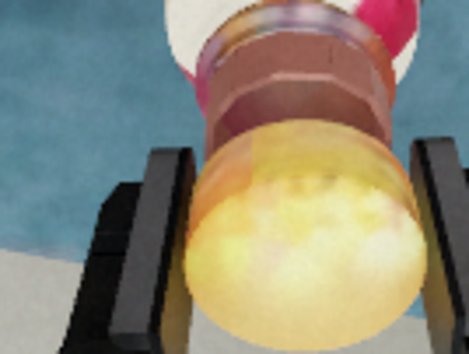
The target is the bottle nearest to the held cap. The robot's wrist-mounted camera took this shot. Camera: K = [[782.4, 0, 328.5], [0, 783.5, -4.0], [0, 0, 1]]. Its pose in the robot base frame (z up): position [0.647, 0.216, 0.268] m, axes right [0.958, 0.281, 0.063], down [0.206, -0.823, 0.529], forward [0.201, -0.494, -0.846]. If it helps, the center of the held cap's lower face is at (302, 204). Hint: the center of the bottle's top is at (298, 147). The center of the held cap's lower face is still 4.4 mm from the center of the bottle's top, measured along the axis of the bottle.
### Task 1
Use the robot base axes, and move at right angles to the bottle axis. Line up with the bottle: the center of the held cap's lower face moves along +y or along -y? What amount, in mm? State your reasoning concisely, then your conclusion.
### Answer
Move right ≈ -0.1 mm, along [0.96, 0.29, 0.00]
Move farther from the camera ≈ -9.4 mm, along [0.29, -0.96, 0.00]
y: -0.1 × 0.29 + -9.4 × -0.96 = 9.0 mm
Answer: 9.0 mm +y
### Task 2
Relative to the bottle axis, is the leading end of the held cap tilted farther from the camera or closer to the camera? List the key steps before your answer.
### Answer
If it were straight, the held cap would be seen about 47° from end-on
It's seen about 41° from end-on
Its rear end leans 47 - 41 = 6° closer to the camera, so its leading end points farther from the camera
Answer: Farther
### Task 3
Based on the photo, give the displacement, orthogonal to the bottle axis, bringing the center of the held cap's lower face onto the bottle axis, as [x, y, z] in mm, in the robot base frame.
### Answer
[-2.9, 8.9, 0.0]
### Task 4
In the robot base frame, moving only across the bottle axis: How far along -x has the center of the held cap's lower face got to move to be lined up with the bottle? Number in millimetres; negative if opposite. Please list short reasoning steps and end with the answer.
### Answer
Move right ≈ -0.1 mm, along [0.96, 0.29, 0.00]
Move farther from the camera ≈ -9.4 mm, along [0.29, -0.96, 0.00]
x: -0.1 × 0.96 + -9.4 × 0.29 = -2.8 mm
Answer: +2.8
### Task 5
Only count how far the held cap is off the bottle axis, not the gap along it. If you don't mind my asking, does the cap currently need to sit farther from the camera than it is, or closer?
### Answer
closer
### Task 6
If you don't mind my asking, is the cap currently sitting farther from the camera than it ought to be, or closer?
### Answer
farther
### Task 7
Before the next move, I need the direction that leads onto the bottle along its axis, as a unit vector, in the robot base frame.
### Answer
[0.00, 0.00, -1.00]
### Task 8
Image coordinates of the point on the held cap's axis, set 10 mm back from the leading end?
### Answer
(303, 245)
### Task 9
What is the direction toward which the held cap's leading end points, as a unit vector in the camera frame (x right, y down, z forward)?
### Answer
[-0.05, -0.43, 0.90]
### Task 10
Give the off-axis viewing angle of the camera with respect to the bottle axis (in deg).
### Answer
43
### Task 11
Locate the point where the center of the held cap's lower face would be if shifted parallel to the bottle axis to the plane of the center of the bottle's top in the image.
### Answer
(301, 186)
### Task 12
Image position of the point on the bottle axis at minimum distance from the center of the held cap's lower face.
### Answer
(299, 165)
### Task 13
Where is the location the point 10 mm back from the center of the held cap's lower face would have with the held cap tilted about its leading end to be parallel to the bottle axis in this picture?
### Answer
(304, 250)
